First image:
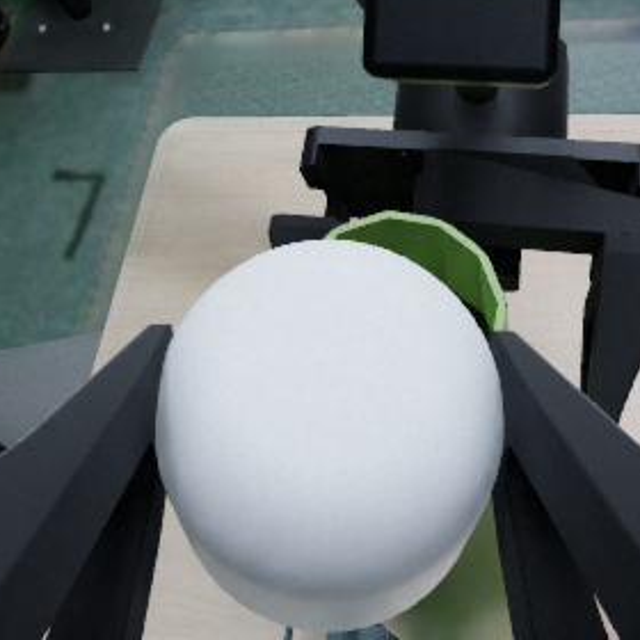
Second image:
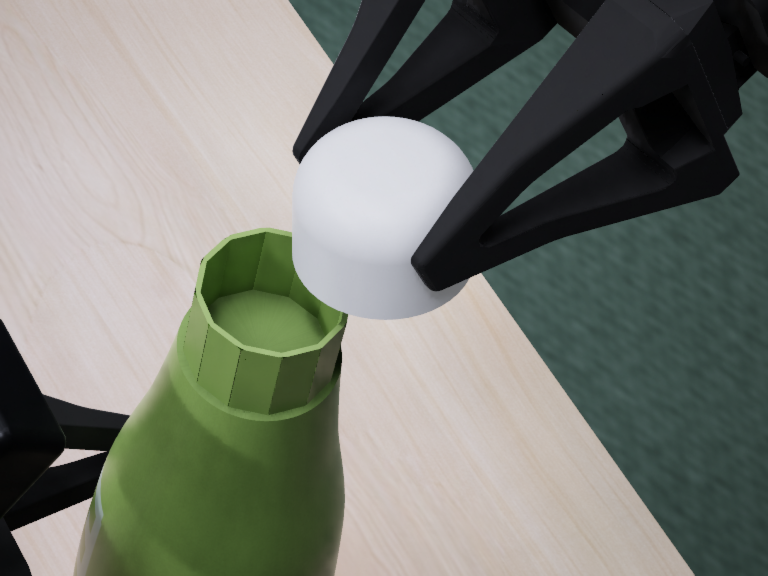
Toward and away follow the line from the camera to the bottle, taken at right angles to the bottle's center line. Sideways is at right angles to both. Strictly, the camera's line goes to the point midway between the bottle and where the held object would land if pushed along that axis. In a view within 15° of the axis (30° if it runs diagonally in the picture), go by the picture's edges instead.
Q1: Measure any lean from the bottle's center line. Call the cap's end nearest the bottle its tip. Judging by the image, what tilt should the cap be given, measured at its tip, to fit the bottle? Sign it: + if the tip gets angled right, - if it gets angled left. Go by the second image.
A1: -10°
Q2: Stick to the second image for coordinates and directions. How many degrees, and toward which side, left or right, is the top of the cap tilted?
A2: 10 degrees, left
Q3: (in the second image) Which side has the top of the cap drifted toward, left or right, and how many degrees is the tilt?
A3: Left, 10°
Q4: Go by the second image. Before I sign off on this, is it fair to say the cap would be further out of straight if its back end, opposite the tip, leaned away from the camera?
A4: Yes
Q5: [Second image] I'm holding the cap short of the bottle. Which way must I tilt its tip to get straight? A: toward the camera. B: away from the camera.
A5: B
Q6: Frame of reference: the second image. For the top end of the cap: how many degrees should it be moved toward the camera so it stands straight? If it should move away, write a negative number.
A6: +6°
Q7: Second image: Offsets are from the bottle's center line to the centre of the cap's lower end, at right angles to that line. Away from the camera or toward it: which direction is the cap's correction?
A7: Toward the camera.
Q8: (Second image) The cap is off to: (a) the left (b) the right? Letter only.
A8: b
